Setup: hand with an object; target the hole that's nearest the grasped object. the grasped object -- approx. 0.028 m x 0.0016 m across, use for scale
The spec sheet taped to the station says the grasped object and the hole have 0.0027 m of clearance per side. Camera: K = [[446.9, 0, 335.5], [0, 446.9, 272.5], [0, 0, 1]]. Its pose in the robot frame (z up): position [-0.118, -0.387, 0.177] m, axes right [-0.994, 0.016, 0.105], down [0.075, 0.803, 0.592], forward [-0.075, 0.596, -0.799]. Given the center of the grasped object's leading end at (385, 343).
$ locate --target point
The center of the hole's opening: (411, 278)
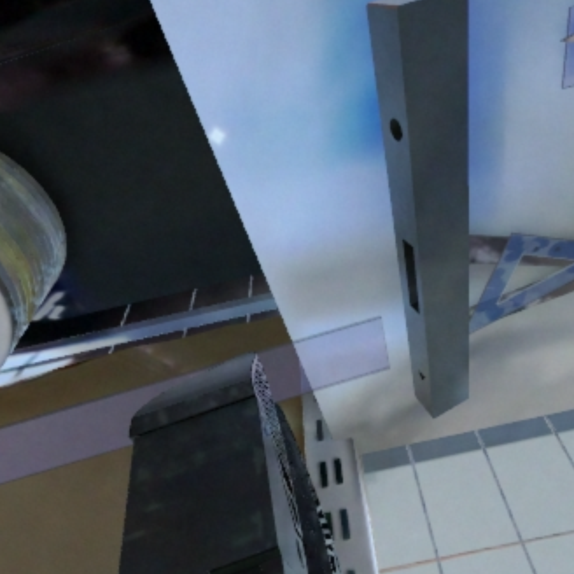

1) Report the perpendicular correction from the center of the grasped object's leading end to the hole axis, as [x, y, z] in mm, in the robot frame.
[6.4, -9.2, -13.1]
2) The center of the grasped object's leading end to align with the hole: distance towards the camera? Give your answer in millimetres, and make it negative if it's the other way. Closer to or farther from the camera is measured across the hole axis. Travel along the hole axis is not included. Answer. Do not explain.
-2.3
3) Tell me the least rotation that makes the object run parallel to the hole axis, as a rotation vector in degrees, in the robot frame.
[3, -14, 0]
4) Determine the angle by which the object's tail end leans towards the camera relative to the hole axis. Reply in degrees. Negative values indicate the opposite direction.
-10
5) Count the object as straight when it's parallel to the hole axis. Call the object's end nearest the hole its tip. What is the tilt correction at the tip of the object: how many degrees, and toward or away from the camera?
10° away from the camera
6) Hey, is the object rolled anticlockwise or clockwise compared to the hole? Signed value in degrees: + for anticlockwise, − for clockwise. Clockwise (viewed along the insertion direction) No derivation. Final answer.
-2
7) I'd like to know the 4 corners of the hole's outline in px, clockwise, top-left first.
(402, 238), (413, 247), (419, 314), (410, 305)
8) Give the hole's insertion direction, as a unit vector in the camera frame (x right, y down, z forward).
[0.88, -0.40, 0.24]
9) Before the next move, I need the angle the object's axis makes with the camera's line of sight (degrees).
84°
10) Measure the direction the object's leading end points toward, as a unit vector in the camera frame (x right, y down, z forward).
[0.96, -0.27, 0.05]
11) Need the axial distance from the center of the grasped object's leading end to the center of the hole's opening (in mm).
21.4 mm
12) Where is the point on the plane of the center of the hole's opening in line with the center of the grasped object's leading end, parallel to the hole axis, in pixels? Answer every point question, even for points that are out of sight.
(435, 318)
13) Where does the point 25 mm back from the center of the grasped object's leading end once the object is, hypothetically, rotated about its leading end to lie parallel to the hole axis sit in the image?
(323, 375)
